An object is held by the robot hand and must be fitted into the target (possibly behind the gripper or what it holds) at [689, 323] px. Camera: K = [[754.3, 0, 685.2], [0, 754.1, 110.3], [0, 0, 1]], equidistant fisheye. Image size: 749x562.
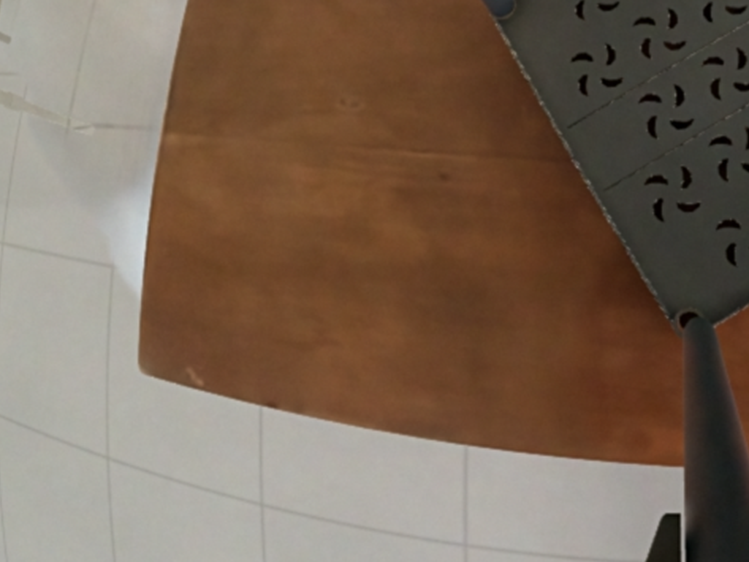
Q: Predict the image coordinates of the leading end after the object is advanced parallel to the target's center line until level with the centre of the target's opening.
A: (698, 328)
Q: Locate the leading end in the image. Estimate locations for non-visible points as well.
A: (698, 329)
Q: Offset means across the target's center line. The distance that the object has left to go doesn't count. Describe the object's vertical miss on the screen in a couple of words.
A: Too far down
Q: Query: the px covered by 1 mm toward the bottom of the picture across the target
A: 1.9
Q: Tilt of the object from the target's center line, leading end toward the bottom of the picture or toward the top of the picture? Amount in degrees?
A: Up, 7°
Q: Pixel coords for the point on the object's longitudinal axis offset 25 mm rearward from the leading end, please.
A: (699, 338)
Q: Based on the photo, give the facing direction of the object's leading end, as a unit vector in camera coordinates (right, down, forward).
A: [-0.01, 0.12, 0.99]
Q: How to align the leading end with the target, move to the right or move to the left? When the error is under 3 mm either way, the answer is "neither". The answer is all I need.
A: Left
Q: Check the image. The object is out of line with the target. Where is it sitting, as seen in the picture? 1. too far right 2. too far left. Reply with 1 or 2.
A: 1
